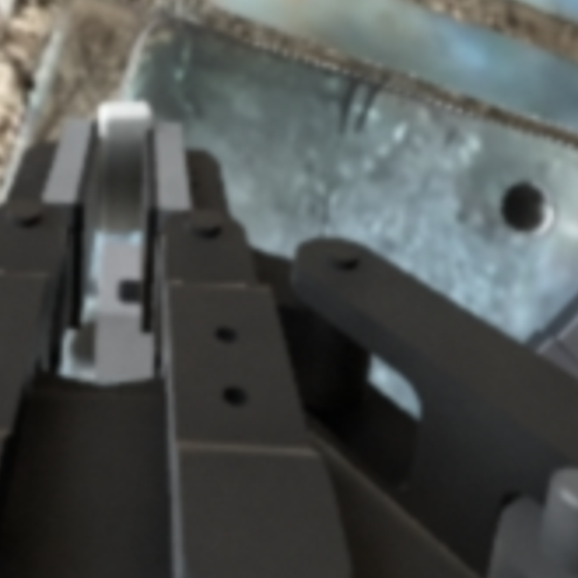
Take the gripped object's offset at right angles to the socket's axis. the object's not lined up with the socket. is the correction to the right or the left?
to the right

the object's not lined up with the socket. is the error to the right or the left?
to the left

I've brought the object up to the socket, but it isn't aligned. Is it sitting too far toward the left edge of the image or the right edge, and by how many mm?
The left edge, 6 mm

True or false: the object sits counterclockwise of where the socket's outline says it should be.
True.

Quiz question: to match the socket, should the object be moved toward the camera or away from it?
Away from it

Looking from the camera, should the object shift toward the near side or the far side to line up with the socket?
Far side

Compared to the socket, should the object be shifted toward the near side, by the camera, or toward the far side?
Toward the far side, 10 mm.

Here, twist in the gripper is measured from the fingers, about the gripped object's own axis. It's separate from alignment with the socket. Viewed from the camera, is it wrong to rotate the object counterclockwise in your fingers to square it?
Yes

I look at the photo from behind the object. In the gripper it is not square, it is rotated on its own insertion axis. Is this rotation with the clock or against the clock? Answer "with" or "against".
against

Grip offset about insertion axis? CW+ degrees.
-13°
